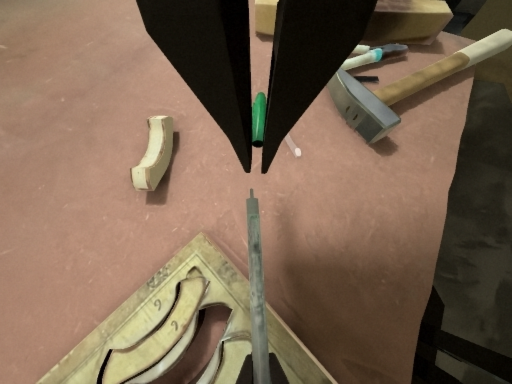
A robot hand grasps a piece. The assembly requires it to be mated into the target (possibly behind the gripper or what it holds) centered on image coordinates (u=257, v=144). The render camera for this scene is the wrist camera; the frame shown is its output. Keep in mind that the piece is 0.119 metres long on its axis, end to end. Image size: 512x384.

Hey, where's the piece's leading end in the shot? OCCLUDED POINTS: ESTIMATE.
(251, 188)
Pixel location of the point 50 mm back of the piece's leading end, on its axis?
(256, 280)
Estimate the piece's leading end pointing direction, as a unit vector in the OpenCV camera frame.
[-0.06, -0.94, 0.34]
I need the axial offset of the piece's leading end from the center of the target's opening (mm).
33.8 mm
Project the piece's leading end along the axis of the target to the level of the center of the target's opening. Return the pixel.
(254, 142)
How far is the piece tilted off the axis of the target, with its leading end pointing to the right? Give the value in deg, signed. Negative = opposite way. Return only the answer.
-7
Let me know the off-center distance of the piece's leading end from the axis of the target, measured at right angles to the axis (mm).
2.6 mm
